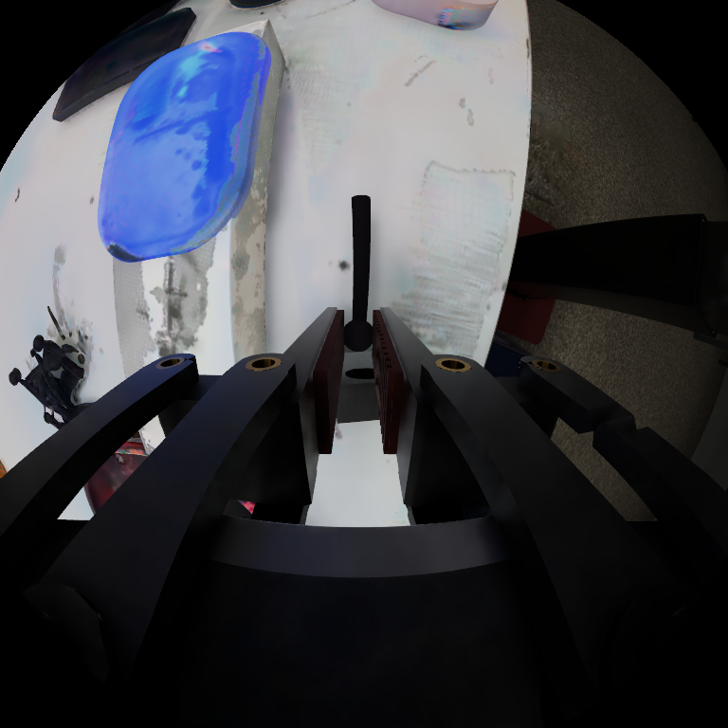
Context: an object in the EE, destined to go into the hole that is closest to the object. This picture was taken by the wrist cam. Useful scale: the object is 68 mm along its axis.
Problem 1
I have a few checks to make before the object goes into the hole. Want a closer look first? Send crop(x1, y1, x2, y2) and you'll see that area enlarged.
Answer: crop(260, 230, 470, 440)
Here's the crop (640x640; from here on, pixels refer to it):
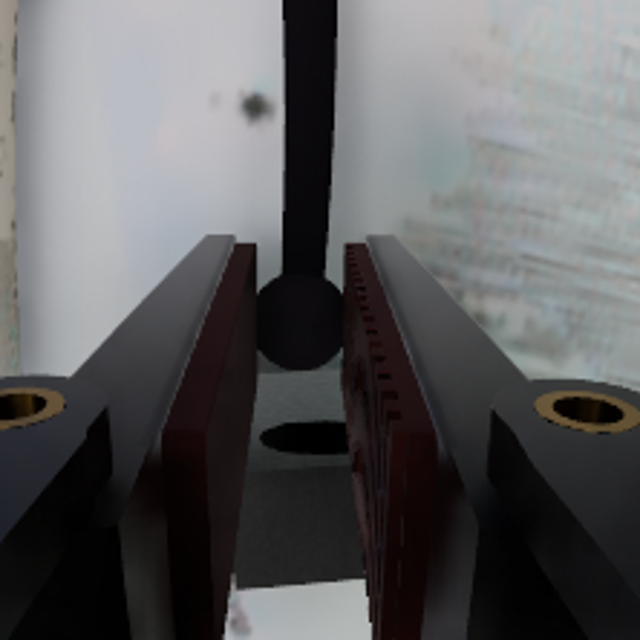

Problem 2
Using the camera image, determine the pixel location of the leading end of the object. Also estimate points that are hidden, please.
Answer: (300, 371)

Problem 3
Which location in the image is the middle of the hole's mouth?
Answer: (324, 436)

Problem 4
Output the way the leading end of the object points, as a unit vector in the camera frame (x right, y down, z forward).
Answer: [-0.01, 0.95, 0.31]

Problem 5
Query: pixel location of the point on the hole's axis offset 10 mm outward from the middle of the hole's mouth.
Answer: (324, 370)

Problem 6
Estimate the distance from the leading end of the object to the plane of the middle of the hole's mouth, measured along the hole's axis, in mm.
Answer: 9.5 mm
